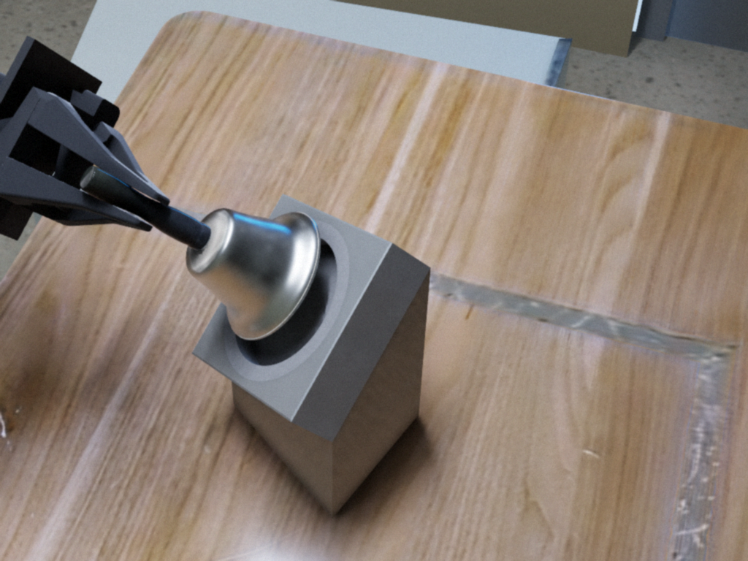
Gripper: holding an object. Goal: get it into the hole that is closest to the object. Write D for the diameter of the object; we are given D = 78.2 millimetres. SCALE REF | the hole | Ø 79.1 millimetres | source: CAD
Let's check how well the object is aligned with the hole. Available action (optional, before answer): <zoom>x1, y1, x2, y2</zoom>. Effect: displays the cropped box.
<zoom>10, 90, 400, 480</zoom>
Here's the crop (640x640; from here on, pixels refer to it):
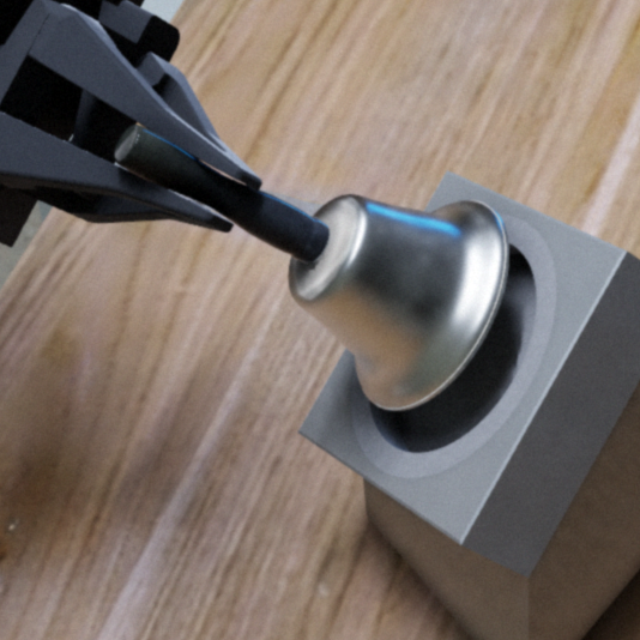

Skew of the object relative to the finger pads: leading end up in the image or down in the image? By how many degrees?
0°

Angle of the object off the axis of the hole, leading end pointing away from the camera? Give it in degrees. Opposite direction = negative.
-4

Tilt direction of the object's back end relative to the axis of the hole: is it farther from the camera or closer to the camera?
farther

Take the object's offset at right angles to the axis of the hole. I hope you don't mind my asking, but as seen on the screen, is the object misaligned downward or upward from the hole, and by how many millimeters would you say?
Upward, 8.4 mm

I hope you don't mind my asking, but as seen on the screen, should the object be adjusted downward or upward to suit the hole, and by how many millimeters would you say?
Downward, 8.4 mm

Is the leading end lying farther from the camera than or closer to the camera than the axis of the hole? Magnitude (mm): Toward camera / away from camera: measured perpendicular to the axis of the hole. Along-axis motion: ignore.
farther, 10.0 mm

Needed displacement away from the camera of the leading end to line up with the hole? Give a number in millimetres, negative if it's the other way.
-10.0

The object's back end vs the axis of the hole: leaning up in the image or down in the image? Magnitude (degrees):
down, 2°
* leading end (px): (433, 305)
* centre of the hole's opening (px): (450, 343)
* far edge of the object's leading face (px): (384, 277)
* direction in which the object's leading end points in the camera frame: [0.72, 0.40, 0.57]
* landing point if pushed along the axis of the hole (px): (447, 313)
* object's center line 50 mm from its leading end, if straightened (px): (325, 243)
